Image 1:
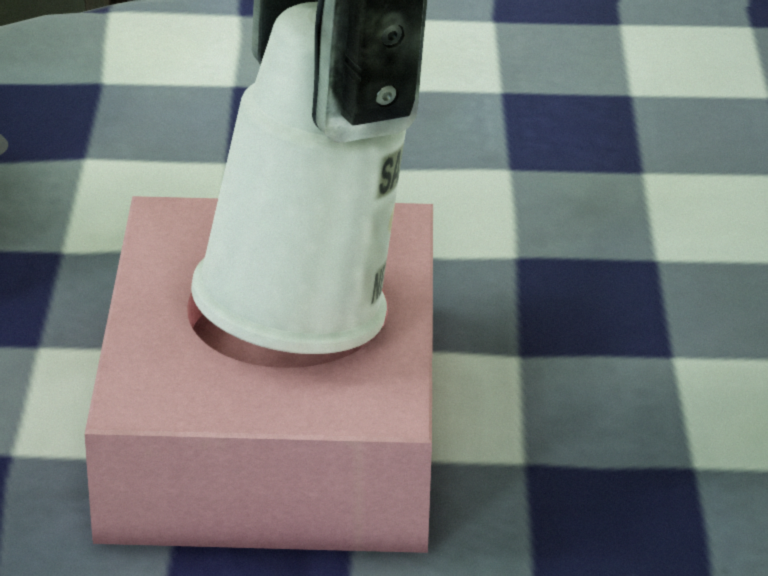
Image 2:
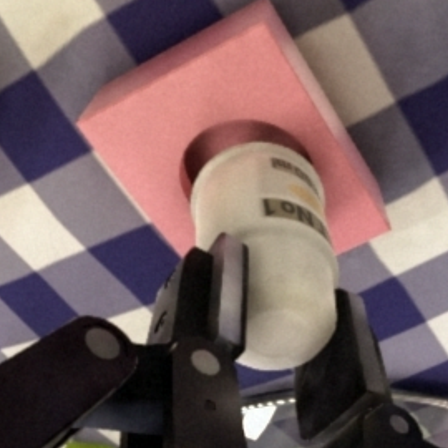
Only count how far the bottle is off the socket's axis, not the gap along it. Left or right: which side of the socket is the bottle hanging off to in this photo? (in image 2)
right
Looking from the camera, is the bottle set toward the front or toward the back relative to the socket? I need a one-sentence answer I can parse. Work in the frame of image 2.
It is set toward the back.
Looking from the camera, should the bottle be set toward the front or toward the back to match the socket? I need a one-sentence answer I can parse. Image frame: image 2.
It should be set toward the front.
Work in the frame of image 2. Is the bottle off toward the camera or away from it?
away
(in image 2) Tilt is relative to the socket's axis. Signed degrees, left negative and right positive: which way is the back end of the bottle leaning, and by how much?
+4°
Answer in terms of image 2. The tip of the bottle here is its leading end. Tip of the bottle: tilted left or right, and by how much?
Left by 4°
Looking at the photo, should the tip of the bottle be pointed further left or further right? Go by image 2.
It should be pointed further right.
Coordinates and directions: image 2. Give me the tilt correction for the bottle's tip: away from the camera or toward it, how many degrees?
Toward the camera, 11°
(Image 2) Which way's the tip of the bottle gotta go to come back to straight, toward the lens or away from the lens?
Toward
